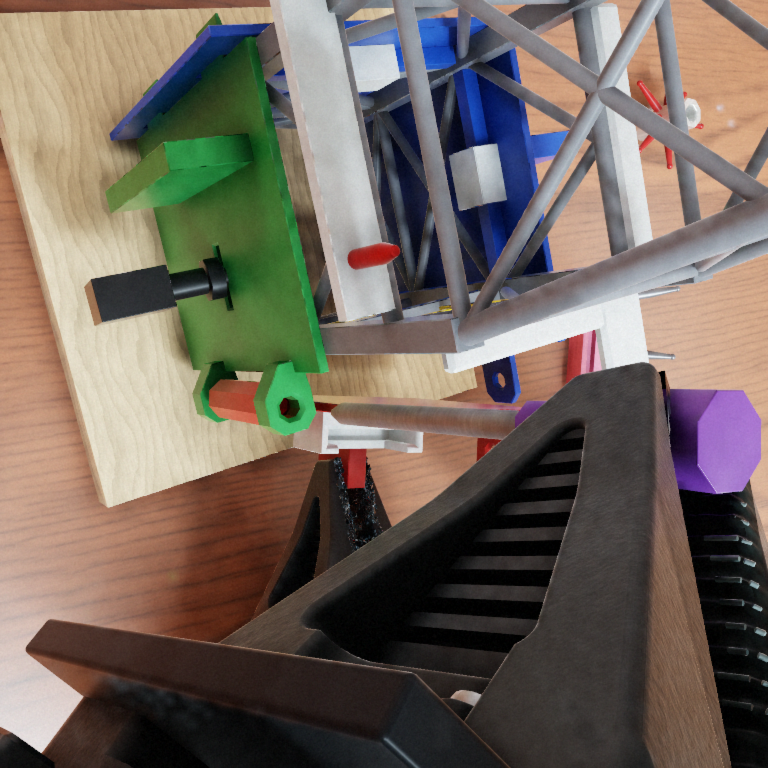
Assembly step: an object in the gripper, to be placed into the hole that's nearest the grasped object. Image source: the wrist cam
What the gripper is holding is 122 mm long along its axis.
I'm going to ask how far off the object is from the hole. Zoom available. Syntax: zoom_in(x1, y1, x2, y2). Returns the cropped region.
zoom_in(210, 290, 390, 470)
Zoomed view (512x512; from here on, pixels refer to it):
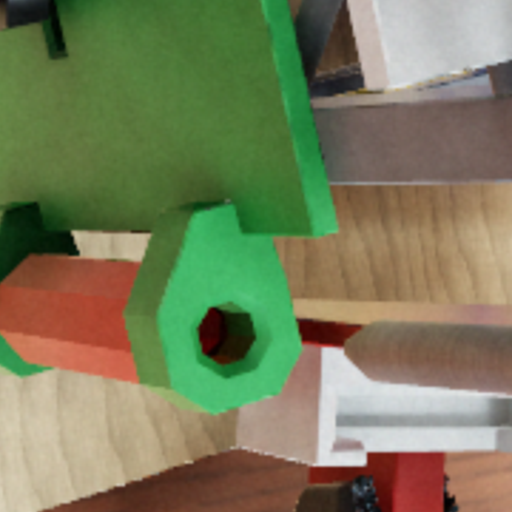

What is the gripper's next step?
Shift the object 2 mm away from the viewer. Then push it straight in.

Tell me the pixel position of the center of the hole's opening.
(231,333)

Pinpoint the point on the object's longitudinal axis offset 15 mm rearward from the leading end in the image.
(430,354)

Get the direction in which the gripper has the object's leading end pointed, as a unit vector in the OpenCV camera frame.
[-0.53, 0.00, 0.85]

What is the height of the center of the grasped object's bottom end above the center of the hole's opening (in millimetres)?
32

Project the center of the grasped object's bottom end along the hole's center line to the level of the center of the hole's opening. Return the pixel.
(218,332)

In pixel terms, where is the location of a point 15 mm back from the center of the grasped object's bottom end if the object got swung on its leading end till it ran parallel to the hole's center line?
(428,358)
